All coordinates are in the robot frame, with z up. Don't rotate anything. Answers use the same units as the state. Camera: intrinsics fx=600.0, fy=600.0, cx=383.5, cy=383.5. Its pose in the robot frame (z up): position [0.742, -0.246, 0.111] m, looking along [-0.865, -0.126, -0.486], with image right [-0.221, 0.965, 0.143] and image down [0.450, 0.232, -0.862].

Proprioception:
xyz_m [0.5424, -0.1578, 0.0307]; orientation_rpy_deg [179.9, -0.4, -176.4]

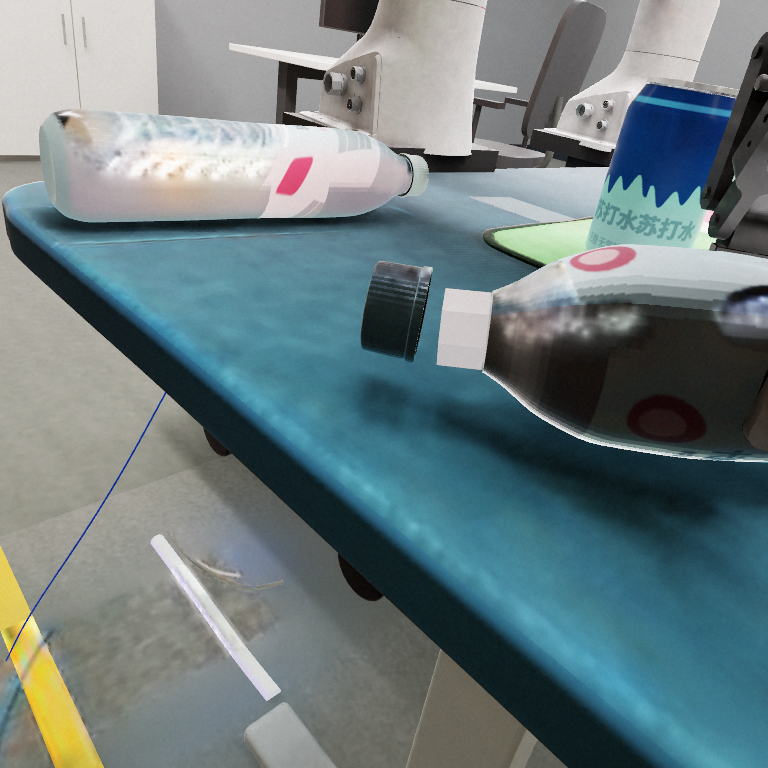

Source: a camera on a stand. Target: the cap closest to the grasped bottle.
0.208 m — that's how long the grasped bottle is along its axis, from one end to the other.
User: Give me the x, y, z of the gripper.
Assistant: [0.5424, -0.1578, 0.0307]
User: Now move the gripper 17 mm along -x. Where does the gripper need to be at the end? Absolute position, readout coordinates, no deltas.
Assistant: [0.5254, -0.1578, 0.0307]
